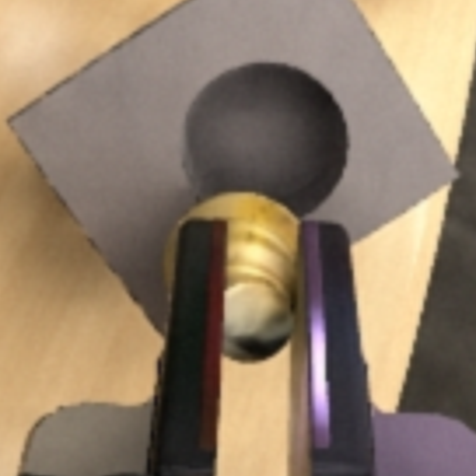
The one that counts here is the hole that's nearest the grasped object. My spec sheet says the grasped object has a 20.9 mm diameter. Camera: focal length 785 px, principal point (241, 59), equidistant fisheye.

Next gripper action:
Tilt the grasped object's tail end 5 deg to the far side, pivoting on its leading end. Shift the grasped object 5.3 mm right and 16.2 mm to the near side. Then slide it straight in.
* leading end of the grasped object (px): (238, 264)
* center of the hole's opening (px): (264, 146)
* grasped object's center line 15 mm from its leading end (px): (242, 298)
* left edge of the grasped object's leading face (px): (164, 271)
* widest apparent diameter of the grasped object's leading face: 148 px
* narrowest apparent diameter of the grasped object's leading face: 140 px
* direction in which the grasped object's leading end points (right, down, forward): [-0.04, -0.02, 1.00]
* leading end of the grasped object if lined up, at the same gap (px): (265, 150)
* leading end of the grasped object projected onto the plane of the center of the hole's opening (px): (237, 258)
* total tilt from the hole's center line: 6 deg
